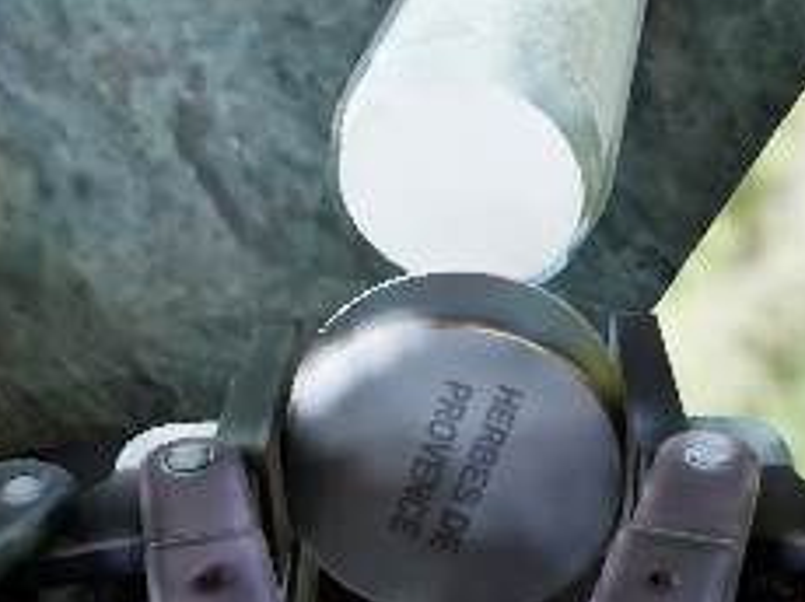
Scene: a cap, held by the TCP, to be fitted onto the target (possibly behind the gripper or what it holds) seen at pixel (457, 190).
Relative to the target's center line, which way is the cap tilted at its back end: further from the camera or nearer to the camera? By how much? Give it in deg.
Nearer, 14.2 degrees
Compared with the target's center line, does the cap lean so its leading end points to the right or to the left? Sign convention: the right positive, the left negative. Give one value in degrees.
-5.1
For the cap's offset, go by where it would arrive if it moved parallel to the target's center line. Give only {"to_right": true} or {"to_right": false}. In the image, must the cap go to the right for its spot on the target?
{"to_right": false}
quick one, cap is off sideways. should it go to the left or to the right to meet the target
to the left
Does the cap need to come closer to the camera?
Yes.
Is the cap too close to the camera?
No.
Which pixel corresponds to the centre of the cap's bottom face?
(458, 423)
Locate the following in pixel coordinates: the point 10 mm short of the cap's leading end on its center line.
(454, 462)
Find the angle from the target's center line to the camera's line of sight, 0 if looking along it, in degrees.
33.3 degrees
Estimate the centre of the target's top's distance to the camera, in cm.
19.3 cm
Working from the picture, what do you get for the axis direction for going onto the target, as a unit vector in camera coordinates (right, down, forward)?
[0.24, -0.63, 0.74]
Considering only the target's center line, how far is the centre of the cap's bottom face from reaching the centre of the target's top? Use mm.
33.8 mm
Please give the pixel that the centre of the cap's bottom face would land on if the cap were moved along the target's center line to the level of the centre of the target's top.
(501, 278)
